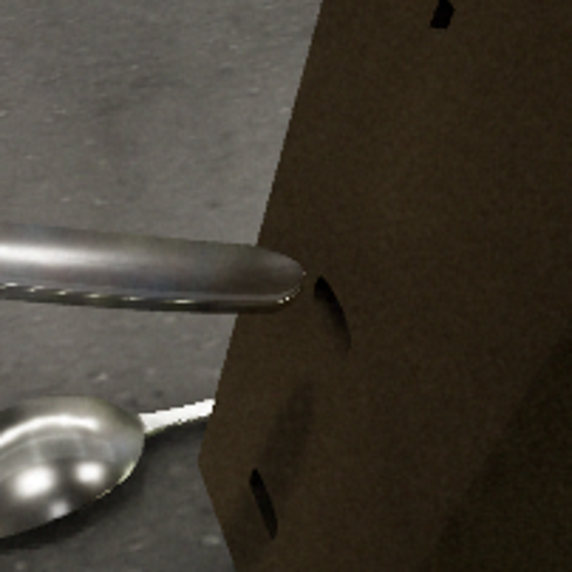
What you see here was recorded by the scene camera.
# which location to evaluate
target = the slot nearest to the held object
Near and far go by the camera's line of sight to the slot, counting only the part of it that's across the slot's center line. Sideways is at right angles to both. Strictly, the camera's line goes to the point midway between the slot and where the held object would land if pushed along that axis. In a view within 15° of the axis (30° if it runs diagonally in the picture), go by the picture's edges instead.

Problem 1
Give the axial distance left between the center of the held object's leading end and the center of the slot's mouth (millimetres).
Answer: 8.0 mm

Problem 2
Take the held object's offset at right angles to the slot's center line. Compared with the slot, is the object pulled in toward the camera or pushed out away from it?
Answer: Pulled in

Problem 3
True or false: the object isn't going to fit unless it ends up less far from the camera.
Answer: False

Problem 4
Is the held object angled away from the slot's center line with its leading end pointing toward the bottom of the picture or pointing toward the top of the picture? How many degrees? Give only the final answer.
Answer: down, 2.8 deg

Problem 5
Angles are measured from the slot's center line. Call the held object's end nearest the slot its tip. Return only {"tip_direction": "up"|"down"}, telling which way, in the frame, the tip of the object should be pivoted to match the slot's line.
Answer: {"tip_direction": "up"}

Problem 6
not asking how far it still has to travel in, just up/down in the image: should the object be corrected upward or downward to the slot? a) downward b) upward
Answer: a

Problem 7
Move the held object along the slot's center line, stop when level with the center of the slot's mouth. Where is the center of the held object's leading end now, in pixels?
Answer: [359, 274]

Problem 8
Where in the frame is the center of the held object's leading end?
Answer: [299, 275]

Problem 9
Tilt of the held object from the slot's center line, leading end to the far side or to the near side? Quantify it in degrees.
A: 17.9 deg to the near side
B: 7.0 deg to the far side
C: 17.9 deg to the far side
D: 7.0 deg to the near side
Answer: B

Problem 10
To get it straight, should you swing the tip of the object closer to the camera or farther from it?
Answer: closer

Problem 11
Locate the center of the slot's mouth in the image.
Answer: [332, 316]

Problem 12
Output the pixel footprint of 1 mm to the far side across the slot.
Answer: 3.5

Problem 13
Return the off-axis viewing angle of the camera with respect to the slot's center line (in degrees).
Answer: 63.4 deg

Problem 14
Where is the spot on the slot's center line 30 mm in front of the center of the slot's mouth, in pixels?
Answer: [110, 323]

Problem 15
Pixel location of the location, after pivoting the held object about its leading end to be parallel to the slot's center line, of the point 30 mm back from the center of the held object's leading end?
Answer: [54, 280]
